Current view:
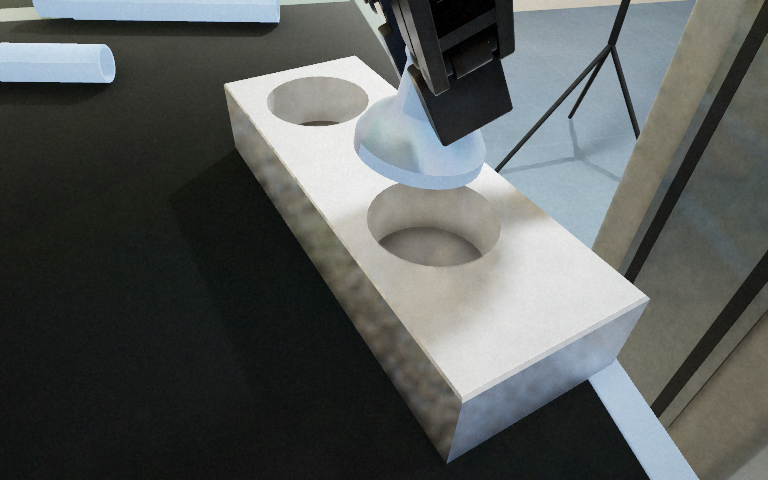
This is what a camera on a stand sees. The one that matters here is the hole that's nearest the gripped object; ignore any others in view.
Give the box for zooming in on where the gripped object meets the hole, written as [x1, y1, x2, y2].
[280, 60, 570, 350]
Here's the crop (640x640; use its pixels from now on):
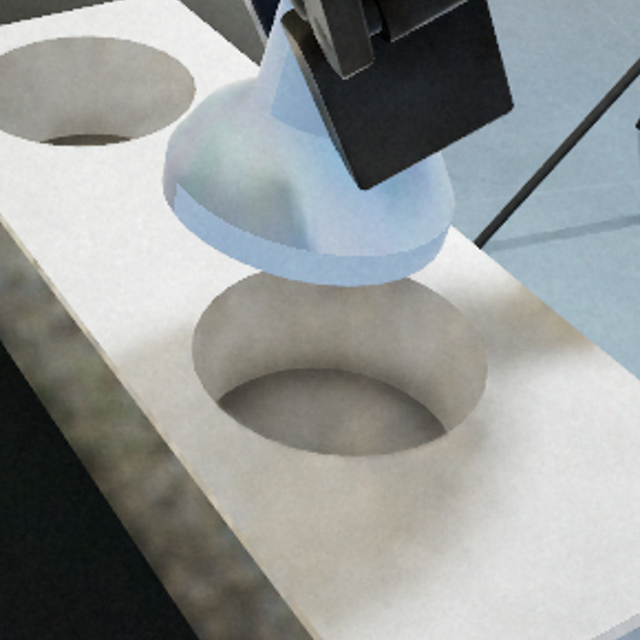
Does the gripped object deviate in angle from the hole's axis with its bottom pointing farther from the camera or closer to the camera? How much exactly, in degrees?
4 deg closer
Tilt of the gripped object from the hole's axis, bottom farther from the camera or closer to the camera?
Closer
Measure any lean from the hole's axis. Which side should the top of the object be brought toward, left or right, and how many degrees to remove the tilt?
Left, 8°
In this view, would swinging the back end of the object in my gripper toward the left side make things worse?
No
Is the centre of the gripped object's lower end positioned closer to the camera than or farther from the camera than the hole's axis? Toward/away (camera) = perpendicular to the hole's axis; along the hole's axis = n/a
Farther
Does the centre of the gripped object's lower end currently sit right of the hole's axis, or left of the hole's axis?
Left
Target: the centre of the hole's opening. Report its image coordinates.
[339, 349]
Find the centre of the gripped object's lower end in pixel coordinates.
[304, 200]
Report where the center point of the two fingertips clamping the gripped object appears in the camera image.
[384, 87]
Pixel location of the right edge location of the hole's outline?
[488, 365]
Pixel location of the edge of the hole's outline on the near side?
[330, 455]
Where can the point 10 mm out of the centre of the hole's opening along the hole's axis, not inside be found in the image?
[347, 287]
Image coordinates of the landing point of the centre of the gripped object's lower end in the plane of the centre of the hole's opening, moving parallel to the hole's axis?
[295, 306]
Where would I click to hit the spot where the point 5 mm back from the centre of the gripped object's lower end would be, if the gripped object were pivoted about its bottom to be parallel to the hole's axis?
[308, 164]
